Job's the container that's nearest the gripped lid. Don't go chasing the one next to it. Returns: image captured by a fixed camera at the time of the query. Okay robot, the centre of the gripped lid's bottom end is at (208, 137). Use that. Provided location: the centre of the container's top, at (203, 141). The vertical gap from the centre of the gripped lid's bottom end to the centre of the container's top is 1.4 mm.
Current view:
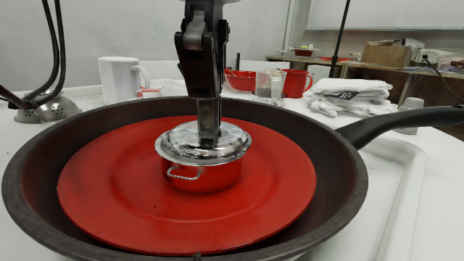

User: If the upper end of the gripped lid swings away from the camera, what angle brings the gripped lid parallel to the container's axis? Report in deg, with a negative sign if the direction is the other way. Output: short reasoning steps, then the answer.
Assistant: If it were straight, the gripped lid would be seen about 65° from end-on
It's seen about 66° from end-on
Its upper end leans 66 - 65 = 1° away from the camera, so its bottom points towards the camera
Answer: -1
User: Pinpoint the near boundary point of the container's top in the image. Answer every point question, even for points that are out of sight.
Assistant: (201, 166)
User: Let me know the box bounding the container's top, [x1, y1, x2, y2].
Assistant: [154, 124, 248, 165]
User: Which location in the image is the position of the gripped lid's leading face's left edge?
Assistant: (164, 137)
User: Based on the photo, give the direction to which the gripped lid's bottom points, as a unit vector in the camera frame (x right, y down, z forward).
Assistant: [-0.06, 0.92, 0.38]
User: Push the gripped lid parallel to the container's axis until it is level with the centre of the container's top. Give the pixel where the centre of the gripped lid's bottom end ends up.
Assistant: (208, 139)
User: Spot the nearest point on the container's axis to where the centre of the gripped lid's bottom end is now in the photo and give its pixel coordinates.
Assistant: (203, 140)
